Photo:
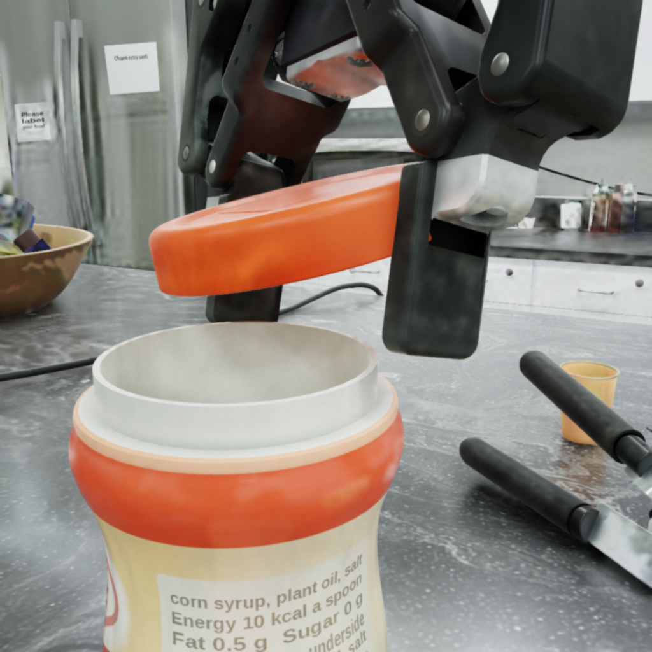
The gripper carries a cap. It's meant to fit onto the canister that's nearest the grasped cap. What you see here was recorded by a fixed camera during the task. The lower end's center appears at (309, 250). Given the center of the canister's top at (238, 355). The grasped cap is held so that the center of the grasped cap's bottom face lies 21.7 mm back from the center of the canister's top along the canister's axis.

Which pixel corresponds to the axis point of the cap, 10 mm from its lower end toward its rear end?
(300, 210)
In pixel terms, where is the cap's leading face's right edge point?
(456, 216)
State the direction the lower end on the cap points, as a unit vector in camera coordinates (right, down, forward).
[0.22, 0.94, 0.26]
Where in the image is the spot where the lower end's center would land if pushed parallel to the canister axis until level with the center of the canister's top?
(309, 335)
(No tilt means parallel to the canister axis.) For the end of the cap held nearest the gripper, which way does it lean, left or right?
left
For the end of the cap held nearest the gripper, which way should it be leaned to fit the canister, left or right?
right
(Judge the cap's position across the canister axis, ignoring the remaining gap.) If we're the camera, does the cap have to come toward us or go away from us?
toward us
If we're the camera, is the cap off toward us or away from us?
away from us
